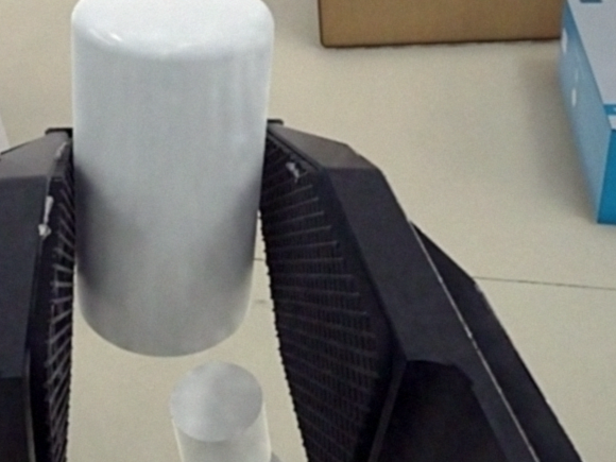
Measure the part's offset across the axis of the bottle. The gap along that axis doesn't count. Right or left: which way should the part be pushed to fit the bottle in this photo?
It should be pushed to the right.
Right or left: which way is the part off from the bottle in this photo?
It's off to the left.
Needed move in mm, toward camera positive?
0.9 mm
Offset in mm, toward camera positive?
-0.9 mm
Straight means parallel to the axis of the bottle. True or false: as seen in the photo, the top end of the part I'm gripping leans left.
False
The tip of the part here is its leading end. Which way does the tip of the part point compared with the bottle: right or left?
Left
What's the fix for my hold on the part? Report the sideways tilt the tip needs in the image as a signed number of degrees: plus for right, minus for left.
11°
